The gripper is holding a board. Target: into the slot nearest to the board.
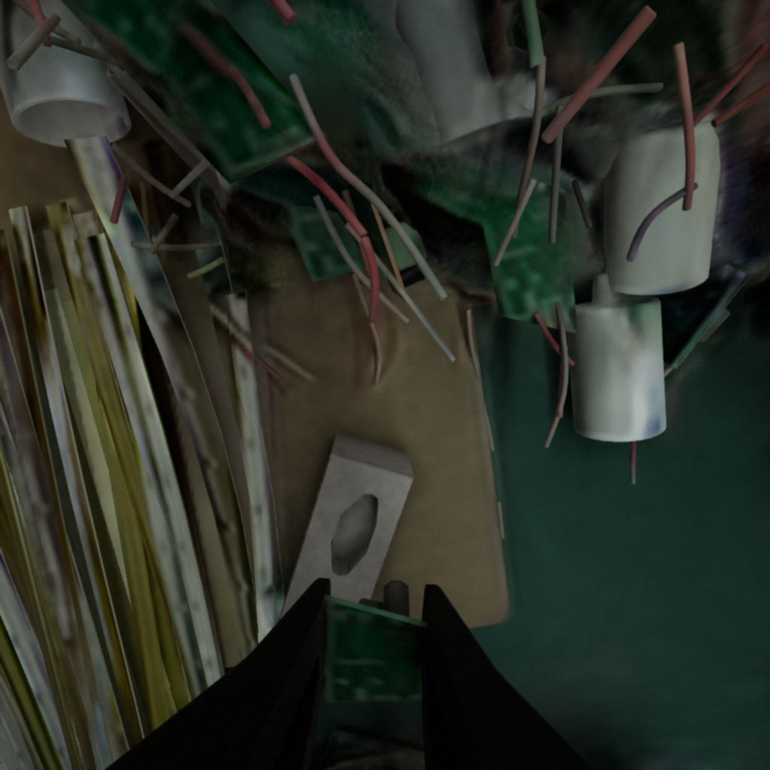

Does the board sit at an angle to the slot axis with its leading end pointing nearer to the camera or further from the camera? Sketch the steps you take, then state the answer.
If it were straight, the board would be seen about 40° from end-on
It's seen about 58° from end-on
Its back end leans 58 - 40 = 18° further from the camera, so its leading end points nearer to the camera
=> Nearer

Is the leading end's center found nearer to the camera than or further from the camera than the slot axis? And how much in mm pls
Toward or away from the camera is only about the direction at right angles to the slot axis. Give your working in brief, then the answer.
Leading end at (375, 614), slot at (353, 535)
Gap along the axis ≈ 38.4 mm
Pushed straight in, it lands at (375, 528)
Its miss has a component of 7.6 px nearer to the camera
Scale that way ≈ 2.81 px/mm
Offset = 7.6 / 2.81 = 2.7 mm
=> Nearer, 2.7 mm

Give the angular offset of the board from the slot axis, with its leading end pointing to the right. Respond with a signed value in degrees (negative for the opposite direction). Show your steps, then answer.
Leading end at (375, 614)
10 mm back along its center line: (375, 657)
If it were straight, that would be at (374, 647)
The difference has a component of 1.5 px to the right
At about 4.59 px/mm, that's 1.5 / 4.59 = 0.3 mm
Its back end leans asin(0.3 / 10) = 2° that way, so its leading end points to the left
=> -2
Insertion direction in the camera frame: [-0.02, -0.22, 0.98]
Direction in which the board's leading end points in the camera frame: [-0.03, -0.51, 0.86]
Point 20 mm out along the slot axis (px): (349, 574)
